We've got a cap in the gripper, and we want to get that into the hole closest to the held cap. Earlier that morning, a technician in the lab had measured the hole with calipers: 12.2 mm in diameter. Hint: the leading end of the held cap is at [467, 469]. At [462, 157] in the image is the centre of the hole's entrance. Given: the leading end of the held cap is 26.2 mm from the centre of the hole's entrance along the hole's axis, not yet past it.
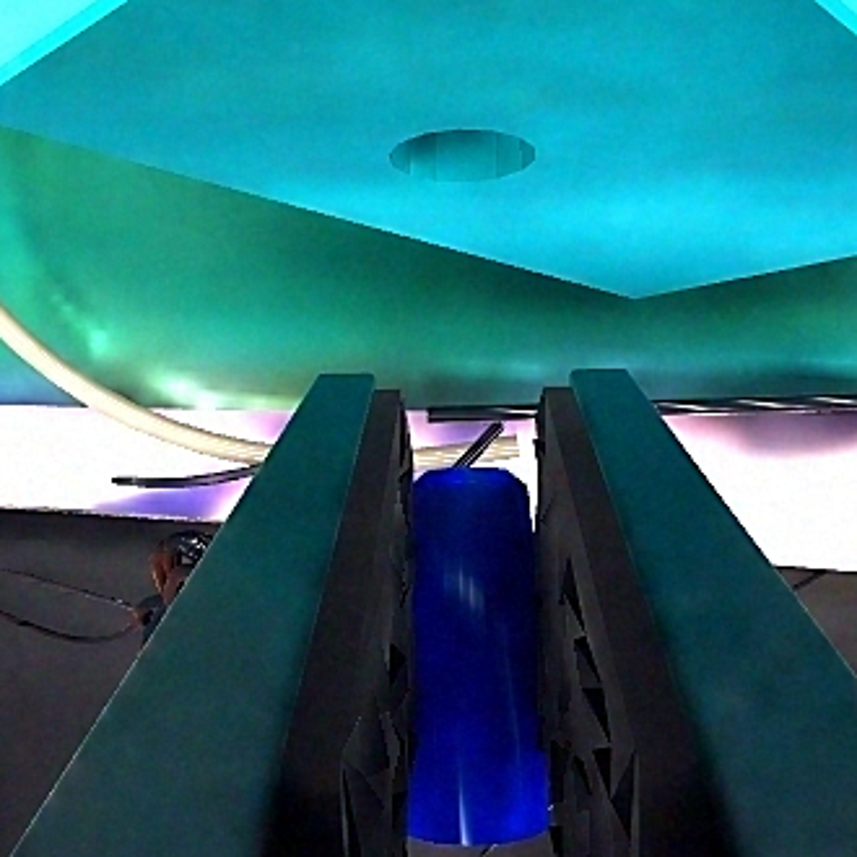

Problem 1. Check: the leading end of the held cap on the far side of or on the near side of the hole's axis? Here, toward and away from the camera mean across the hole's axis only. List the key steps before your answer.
Leading end at [467, 469], hole at [462, 157]
Gap along the axis ≈ 26.2 mm
Pushed straight in, it lands at [460, 123]
Its miss has a component of 34.4 px to the near side
Scale that way ≈ 4.7 px/mm
Offset = 34.4 / 4.7 = 7.3 mm
Final answer: near side

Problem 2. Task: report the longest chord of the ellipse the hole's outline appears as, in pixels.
146

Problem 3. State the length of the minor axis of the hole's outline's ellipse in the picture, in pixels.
52

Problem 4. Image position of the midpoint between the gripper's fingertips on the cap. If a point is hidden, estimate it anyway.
[474, 540]

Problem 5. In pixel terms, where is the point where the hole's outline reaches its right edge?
[536, 155]

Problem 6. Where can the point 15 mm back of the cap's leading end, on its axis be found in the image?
[471, 671]

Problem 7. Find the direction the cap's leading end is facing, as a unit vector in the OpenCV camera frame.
[-0.02, -1.00, 0.02]

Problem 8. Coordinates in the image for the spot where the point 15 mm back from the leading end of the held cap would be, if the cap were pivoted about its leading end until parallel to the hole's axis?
[471, 672]

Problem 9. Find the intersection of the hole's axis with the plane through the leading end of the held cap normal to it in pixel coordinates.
[469, 475]

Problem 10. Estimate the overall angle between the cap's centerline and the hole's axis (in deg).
1
